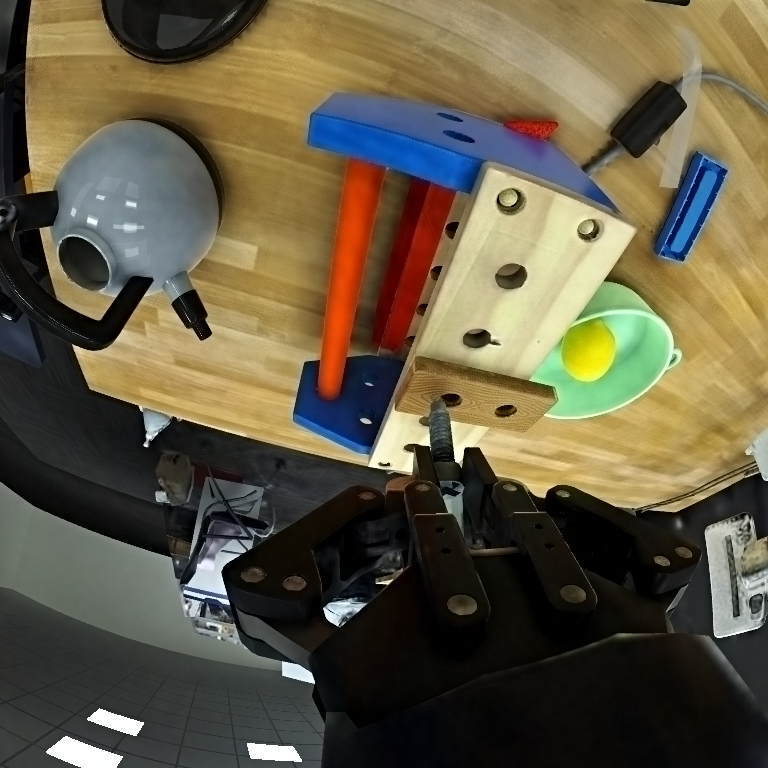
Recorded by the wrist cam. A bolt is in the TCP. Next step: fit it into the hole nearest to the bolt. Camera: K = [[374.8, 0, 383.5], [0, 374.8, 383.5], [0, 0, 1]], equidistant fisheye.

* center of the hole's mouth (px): [449, 400]
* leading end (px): [437, 405]
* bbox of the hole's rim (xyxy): [437, 394, 461, 407]
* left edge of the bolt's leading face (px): [430, 406]
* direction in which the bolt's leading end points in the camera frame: [0.03, -0.69, 0.73]
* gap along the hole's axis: 6.3 mm
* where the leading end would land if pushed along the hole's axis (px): [437, 395]
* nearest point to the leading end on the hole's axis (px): [450, 410]

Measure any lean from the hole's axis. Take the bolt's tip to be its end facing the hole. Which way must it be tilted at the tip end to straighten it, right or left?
right

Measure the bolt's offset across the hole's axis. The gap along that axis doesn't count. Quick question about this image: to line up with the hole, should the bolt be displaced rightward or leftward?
It should be displaced rightward.

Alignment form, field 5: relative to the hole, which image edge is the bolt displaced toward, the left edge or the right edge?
Left edge

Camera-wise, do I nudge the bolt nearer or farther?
farther

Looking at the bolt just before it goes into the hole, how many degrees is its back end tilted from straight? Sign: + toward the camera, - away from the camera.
+10°

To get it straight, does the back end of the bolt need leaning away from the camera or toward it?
Away from the camera
